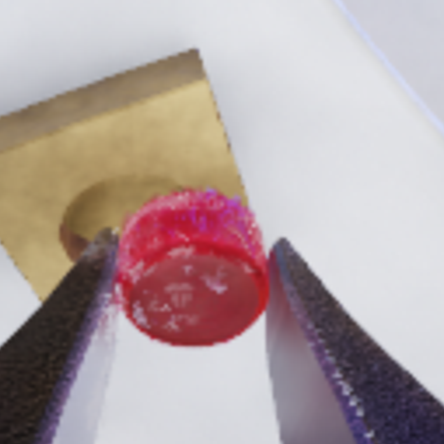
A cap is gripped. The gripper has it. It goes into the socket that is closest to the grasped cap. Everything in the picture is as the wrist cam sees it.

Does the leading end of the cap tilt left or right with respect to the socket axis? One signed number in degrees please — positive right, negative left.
6
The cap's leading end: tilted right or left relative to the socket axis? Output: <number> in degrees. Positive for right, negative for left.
6
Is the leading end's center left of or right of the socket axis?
right
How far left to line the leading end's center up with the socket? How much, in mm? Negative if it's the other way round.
13.1
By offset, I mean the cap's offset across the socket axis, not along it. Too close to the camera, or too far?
Too close.
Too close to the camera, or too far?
Too close.
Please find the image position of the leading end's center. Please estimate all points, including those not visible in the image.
x=189, y=240
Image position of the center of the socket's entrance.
x=130, y=229
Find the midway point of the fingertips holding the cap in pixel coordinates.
x=194, y=245
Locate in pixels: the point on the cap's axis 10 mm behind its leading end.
x=190, y=271
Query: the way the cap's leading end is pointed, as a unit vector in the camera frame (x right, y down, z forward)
[-0.02, -0.69, 0.72]
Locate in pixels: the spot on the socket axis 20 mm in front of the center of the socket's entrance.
x=138, y=289
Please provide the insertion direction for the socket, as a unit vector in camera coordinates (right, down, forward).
[-0.14, -0.73, 0.67]
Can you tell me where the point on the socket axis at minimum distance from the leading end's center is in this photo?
x=137, y=281
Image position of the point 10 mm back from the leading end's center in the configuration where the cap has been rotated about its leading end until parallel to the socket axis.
x=196, y=273
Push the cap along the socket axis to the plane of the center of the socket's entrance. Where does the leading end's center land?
x=179, y=189
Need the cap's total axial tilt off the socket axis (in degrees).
8 degrees
